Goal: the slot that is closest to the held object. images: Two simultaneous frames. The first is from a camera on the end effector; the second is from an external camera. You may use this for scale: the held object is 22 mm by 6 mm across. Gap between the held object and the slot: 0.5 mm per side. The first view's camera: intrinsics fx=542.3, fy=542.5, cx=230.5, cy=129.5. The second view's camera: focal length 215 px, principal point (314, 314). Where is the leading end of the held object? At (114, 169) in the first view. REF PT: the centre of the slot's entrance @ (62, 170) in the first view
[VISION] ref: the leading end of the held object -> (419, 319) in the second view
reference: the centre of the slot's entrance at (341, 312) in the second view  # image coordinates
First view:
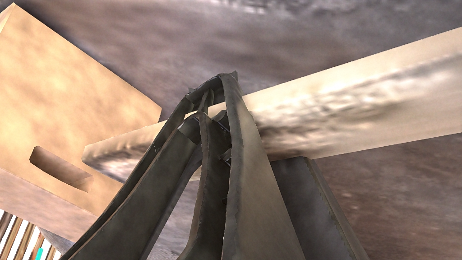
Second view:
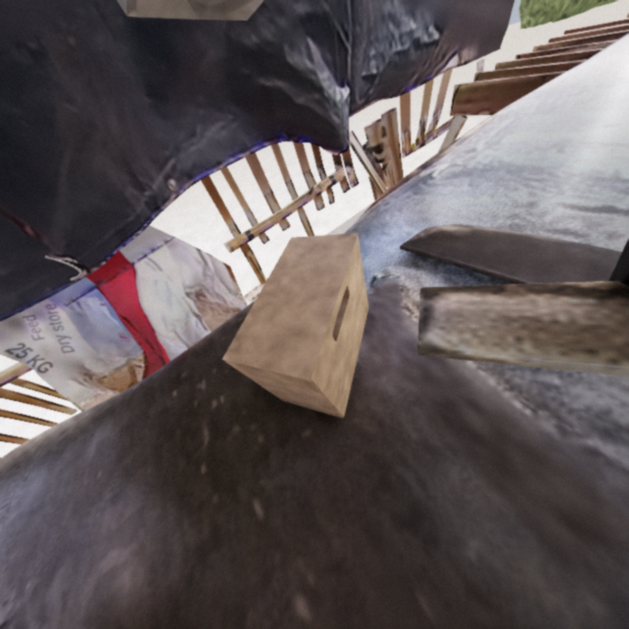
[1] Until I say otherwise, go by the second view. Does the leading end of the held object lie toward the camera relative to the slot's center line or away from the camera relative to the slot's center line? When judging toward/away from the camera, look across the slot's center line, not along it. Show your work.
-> The second view: leading end at (419, 319), slot at (341, 312)
The first view: leading end at (114, 169), slot at (62, 170)
Let g be the gap along the axis, d the offset away from the second view's camera, and s the offset downward in the second view
s ≈ 0.0 mm
In the second view it looks 23.6 mm out along the axis: 0.96 g + 0.29 d = 23.6
In the first view it looks 4.8 mm across the axis (down is positive): -0.98 d + 0.19 s = 4.8
Solving: g = 26.1 mm, d = -4.9 mm
Answer: toward
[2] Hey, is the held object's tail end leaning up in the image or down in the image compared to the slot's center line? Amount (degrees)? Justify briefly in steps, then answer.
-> Leading end at (419, 319)
30 mm back along its center line: (558, 323)
If it were straight, that would be at (553, 331)
The difference has a component of 8.3 px up in the image
At about 4.1 px/mm, that's 8.3 / 4.1 = 2.0 mm
Its tail end leans asin(2.0 / 30) = 4° that way, so its leading end points down in the image
Answer: up, 4°
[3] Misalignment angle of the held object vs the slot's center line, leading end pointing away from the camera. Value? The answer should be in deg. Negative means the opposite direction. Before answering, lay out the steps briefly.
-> If it were straight, the held object would be seen about 92° from end-on
It's seen about 88° from end-on
Its tail end leans 92 - 88 = 4° toward the camera, so its leading end points away from the camera
Answer: 4
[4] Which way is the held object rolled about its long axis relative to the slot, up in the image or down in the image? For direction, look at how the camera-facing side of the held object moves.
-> down
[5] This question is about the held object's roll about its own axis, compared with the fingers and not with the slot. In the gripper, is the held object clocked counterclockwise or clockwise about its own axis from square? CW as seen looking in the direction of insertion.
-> counterclockwise
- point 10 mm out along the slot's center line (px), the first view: (80, 163)
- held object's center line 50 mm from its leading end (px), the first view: (238, 139)
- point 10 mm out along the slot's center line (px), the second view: (368, 314)
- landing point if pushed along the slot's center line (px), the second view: (337, 311)
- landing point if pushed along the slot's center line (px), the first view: (65, 185)
